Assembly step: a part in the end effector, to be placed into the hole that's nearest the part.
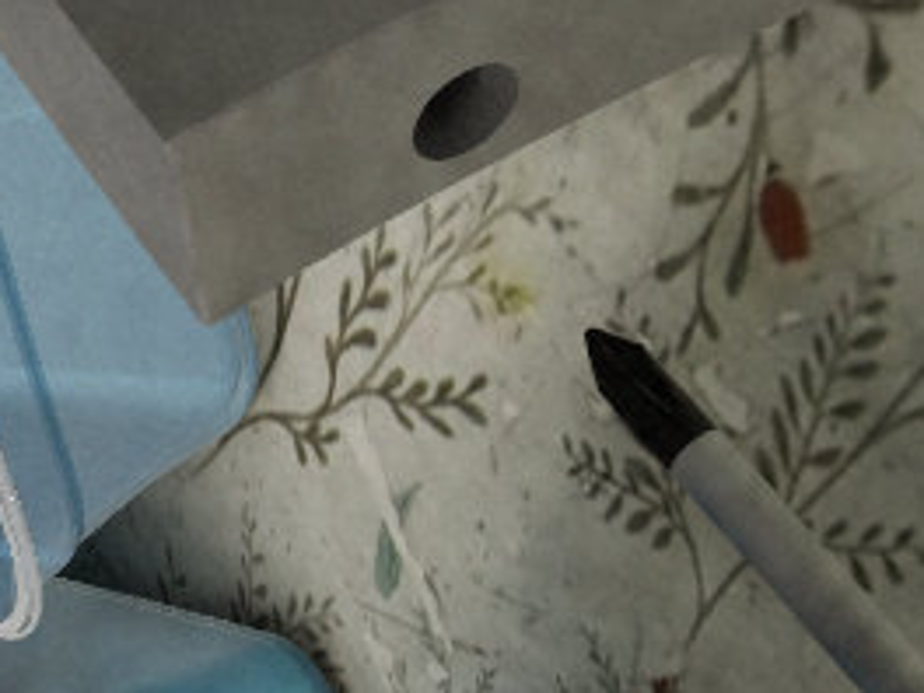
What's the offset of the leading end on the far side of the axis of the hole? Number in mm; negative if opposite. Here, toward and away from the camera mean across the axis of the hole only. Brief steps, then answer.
Leading end at (588, 331), hole at (466, 112)
Gap along the axis ≈ 23.6 mm
Pushed straight in, it lands at (435, 156)
Its miss has a component of 12.3 px away from the camera
Scale that way ≈ 6.25 px/mm
Offset = 12.3 / 6.25 = 2.0 mm
Answer: 2.0
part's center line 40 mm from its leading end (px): (900, 684)
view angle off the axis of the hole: 55 deg
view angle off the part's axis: 64 deg
